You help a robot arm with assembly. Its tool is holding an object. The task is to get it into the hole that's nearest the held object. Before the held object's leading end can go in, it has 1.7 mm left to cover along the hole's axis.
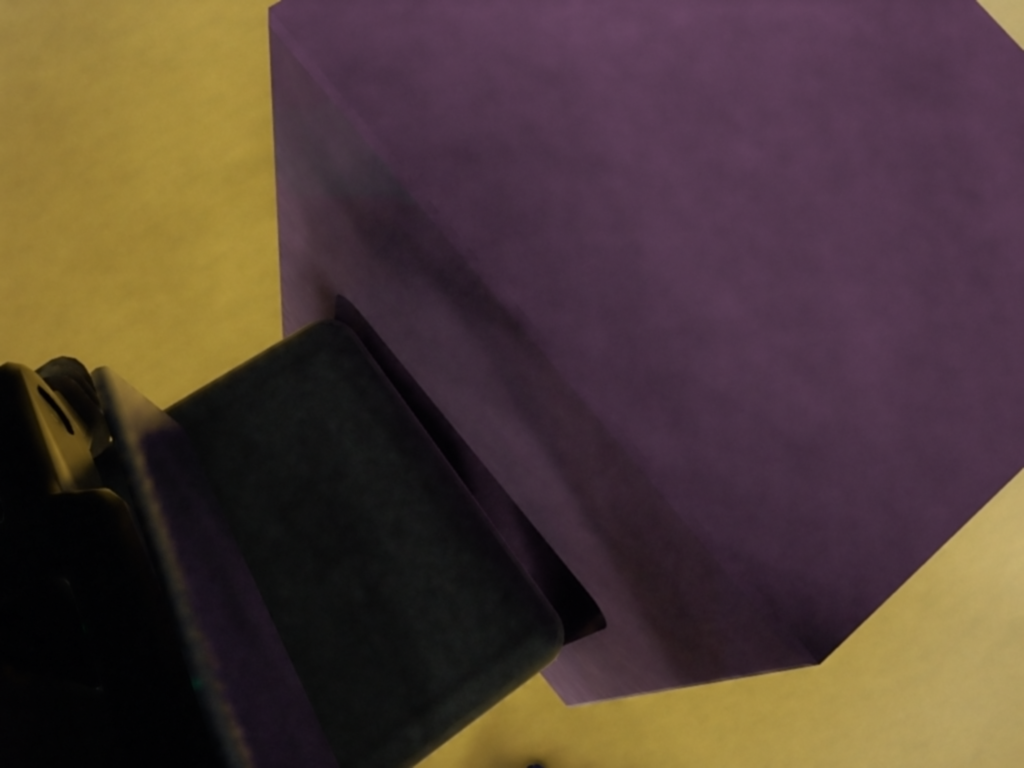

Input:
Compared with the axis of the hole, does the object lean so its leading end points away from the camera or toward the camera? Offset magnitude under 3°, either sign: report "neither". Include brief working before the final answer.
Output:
If it were straight, the object would be seen about 77° from end-on
It's seen about 79° from end-on
Its rear end leans 79 - 77 = 2° away from the camera, so its leading end points toward the camera
=> neither
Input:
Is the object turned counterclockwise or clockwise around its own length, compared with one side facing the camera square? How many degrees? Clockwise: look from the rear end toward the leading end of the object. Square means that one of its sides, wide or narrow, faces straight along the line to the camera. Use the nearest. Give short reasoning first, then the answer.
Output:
Across its leading end, its midline runs from (344, 346) to (554, 645)
Square to the camera, that would run from (345, 339) to (549, 645)
So it's rolled about 7° counterclockwise
=> Counterclockwise, 7°
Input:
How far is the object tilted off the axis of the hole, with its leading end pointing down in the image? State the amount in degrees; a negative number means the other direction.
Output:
4
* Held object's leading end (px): (446, 491)
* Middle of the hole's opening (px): (455, 481)
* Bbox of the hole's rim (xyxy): [330, 283, 614, 649]
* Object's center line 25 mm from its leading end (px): (281, 603)
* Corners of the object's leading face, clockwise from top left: (345, 306), (578, 633), (535, 654), (342, 379)
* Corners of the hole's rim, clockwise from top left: (336, 283), (614, 624), (555, 649), (330, 369)
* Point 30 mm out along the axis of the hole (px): (265, 628)
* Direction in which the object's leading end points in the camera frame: [0.80, -0.53, 0.29]
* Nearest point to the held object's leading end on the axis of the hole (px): (445, 489)
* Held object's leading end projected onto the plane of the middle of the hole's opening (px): (456, 484)
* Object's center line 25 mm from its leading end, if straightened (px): (289, 614)
